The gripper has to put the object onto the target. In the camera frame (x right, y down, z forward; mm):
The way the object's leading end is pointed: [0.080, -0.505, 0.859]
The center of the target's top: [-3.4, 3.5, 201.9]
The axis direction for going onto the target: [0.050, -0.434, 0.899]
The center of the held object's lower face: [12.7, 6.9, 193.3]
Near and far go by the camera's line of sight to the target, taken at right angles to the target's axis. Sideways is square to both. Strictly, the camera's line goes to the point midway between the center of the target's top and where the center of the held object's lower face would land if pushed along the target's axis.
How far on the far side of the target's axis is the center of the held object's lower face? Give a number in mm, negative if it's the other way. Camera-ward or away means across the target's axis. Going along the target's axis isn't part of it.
-1
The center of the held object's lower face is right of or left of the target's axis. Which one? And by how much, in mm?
right, 16 mm
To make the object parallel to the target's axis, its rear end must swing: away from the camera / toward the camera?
toward
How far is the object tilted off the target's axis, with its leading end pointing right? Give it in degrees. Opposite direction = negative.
1.5
